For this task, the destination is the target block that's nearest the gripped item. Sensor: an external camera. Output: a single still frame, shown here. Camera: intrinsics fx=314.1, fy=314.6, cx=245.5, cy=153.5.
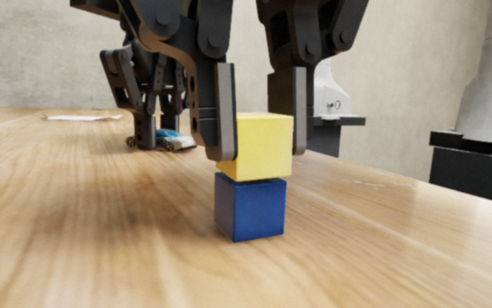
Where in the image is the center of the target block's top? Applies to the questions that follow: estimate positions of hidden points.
(249, 176)
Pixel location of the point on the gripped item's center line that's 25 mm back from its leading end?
(252, 116)
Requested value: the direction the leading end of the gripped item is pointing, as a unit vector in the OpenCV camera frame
[-0.02, 0.98, 0.20]
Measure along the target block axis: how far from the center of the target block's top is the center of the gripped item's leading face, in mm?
2.8 mm
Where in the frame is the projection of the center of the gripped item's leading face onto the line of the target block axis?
(249, 170)
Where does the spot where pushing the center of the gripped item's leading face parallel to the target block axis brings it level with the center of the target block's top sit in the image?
(251, 177)
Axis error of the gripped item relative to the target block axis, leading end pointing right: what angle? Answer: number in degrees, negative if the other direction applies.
1
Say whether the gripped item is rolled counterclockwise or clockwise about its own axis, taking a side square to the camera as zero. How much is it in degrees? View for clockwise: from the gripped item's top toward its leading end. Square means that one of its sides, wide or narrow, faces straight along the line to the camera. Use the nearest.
counterclockwise, 25 degrees
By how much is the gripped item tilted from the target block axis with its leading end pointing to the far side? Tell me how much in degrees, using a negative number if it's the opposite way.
1
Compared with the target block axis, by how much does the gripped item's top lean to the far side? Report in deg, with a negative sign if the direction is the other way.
-1
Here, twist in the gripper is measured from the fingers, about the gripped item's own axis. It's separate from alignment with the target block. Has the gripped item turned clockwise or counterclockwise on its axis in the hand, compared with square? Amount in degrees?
clockwise, 1 degree
